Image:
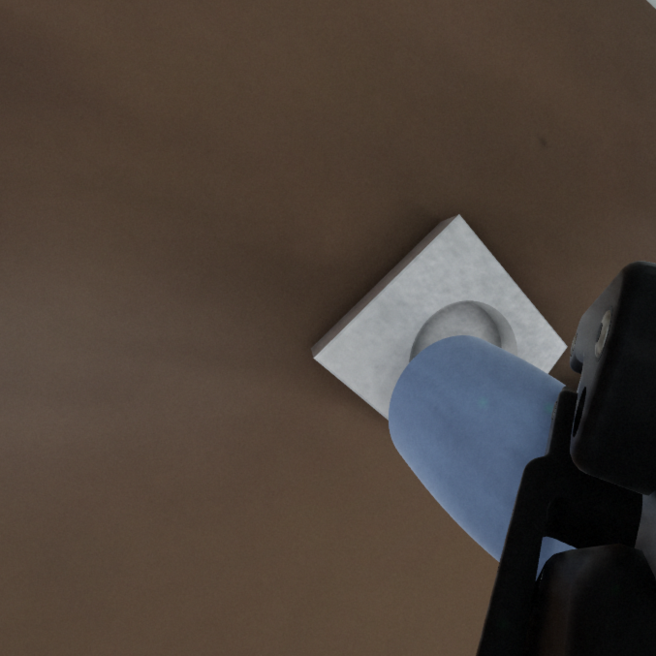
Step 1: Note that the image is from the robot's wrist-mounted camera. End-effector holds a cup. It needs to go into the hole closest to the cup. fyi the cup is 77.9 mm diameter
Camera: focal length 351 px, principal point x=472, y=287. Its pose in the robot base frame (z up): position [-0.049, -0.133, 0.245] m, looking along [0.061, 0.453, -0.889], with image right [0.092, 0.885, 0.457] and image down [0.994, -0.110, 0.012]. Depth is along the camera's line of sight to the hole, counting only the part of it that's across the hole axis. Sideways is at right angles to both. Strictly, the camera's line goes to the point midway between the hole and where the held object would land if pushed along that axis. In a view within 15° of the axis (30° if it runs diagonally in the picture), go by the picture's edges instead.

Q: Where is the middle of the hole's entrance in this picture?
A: x=467, y=360

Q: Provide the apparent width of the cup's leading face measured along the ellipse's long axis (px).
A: 144

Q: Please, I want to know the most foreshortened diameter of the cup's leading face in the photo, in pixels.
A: 112

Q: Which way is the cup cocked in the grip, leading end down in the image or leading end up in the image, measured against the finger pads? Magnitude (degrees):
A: 3° down

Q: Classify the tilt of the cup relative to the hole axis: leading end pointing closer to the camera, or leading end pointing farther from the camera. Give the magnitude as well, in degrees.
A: 5° closer

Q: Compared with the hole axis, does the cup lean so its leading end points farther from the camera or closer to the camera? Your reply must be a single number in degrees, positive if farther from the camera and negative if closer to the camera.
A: -5

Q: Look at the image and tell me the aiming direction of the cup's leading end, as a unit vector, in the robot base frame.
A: [-0.09, -0.05, -0.99]

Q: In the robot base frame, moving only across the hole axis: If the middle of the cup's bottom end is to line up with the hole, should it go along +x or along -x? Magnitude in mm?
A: 13 mm -x

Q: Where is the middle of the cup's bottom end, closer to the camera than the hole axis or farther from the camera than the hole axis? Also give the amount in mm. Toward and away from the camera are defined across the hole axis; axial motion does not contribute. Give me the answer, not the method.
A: 11 mm closer

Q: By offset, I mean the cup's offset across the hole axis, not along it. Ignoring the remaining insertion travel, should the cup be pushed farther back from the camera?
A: Yes.

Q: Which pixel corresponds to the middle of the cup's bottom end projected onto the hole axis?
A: x=489, y=370

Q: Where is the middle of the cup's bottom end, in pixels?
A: x=455, y=402

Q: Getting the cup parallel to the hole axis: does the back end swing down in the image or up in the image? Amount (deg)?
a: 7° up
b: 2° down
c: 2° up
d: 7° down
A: c

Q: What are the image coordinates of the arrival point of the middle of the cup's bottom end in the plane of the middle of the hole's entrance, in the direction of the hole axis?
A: x=435, y=388

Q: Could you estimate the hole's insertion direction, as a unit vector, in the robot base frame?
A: [0.00, 0.00, -1.00]

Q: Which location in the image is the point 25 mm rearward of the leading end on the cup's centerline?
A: x=478, y=420

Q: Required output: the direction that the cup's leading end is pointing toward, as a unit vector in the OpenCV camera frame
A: [-0.51, -0.09, 0.86]

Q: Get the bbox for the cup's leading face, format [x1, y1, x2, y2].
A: [387, 335, 510, 470]

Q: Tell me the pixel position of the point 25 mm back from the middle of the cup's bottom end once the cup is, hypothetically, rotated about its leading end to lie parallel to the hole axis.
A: x=475, y=417
